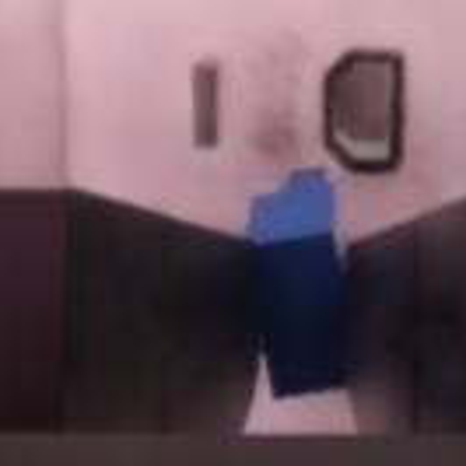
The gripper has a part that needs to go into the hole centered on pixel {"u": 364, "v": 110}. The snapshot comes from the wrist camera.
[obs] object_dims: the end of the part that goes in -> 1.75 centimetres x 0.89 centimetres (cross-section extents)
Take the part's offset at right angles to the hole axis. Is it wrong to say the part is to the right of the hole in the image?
Yes
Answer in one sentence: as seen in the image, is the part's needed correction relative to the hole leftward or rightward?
Its needed correction is rightward.
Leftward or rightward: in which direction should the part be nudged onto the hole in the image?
Rightward
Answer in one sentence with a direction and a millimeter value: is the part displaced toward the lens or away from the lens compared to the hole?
It is displaced 10.3 mm away from the lens.
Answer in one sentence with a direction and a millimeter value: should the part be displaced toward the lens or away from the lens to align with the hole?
It should be displaced 10.3 mm toward the lens.
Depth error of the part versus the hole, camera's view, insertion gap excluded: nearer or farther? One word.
farther
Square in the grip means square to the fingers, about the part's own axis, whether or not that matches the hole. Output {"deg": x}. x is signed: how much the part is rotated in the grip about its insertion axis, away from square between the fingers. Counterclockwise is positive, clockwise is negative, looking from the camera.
{"deg": 10.6}
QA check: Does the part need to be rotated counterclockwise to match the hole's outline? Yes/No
No
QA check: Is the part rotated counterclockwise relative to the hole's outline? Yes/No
Yes
